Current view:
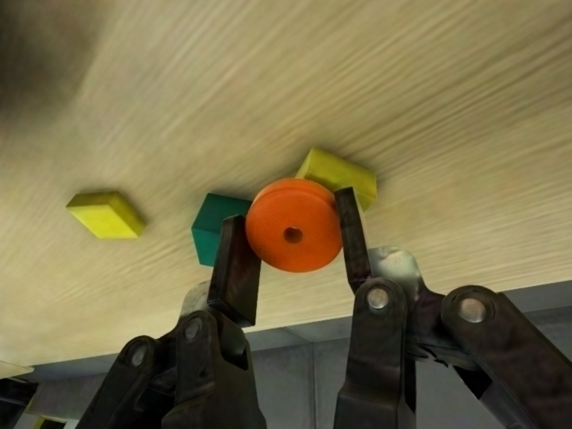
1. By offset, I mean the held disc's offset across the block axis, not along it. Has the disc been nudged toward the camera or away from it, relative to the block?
Toward it
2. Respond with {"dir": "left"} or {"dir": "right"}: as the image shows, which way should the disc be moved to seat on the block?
{"dir": "right"}
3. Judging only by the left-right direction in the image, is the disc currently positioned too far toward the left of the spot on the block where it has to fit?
Yes
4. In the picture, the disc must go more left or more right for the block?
More right
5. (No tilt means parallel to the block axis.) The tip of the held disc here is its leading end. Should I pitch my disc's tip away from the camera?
No.
